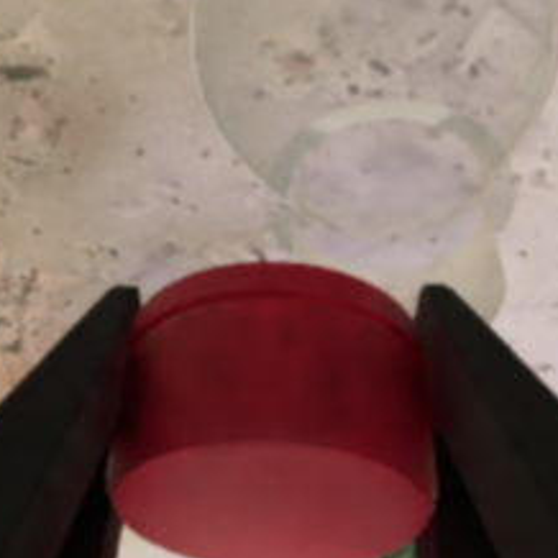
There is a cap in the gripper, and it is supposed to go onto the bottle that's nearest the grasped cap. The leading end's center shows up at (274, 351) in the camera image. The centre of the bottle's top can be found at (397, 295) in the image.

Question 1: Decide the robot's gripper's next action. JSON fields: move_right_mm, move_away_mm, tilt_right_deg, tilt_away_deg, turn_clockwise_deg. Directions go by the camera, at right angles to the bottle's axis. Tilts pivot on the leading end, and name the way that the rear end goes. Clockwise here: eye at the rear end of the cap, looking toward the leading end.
{"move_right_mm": 14.1, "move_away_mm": 1.6, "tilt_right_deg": 0, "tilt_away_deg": -4, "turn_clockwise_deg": 0}

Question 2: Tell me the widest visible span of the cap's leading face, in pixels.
291 px

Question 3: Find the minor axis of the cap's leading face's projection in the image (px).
161 px

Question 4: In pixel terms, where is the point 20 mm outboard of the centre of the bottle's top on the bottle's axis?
(413, 452)

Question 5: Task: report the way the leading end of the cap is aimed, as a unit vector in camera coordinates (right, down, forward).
[0.05, -0.70, 0.72]

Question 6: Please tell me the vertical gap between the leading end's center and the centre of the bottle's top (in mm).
9 mm

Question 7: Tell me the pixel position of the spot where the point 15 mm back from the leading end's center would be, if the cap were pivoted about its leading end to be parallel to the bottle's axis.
(268, 481)

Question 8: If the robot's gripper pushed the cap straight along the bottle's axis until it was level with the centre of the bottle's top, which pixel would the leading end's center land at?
(276, 288)

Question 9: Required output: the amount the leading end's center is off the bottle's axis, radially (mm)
14 mm
